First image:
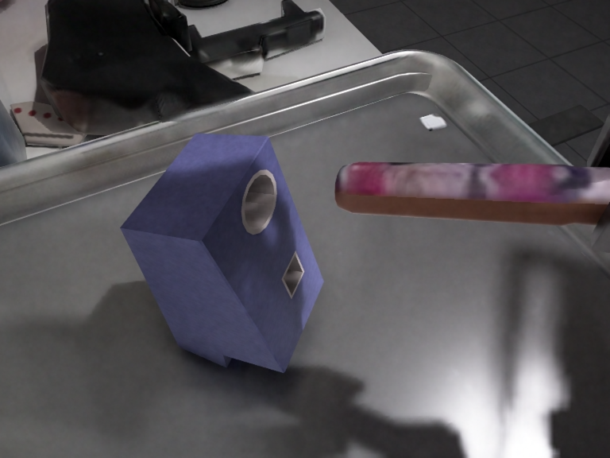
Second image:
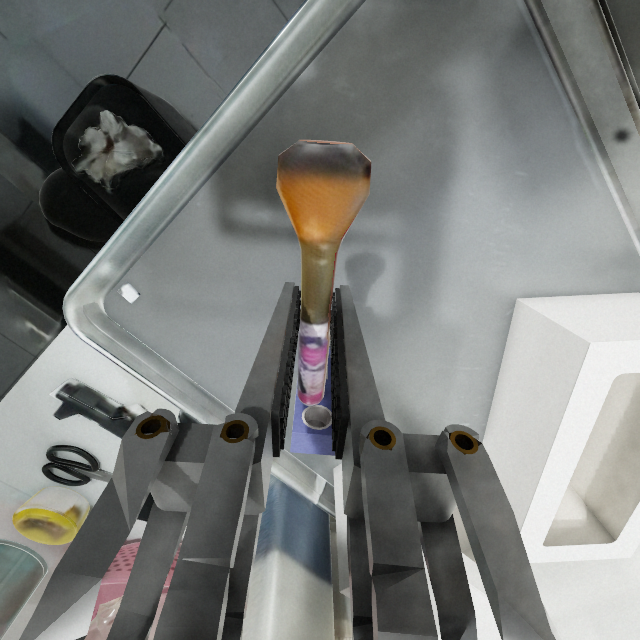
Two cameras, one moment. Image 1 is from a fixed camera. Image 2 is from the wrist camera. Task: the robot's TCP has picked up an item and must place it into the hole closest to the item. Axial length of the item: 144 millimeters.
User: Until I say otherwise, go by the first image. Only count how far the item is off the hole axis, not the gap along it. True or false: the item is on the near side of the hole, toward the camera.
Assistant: False

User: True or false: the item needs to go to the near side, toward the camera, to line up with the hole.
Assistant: True

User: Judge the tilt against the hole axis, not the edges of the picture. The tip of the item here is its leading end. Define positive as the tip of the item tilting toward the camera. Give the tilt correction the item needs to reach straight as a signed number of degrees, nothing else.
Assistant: -2

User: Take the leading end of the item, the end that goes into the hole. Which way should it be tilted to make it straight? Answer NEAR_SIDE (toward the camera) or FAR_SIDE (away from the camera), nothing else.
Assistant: FAR_SIDE

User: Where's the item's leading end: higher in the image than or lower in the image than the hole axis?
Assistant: Higher

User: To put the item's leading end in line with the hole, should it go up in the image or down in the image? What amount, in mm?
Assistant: 7.1 mm down
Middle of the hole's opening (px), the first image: (260, 201)
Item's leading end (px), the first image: (341, 186)
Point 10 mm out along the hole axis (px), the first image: (287, 205)
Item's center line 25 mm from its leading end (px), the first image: (426, 189)
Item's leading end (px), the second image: (310, 398)
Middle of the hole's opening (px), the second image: (317, 416)
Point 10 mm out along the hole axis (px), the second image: (319, 409)
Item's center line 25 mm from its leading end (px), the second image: (311, 374)
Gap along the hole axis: 25.7 mm
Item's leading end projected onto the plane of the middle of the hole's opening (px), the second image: (307, 419)
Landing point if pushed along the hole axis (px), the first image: (267, 180)

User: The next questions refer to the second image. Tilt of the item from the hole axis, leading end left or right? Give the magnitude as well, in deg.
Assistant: 3 degrees right

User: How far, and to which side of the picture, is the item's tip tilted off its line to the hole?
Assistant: 3° to the right

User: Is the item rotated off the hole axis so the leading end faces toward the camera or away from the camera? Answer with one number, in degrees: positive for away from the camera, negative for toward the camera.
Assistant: 1

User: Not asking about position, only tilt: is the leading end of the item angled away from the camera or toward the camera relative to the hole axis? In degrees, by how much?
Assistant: 1 degree away
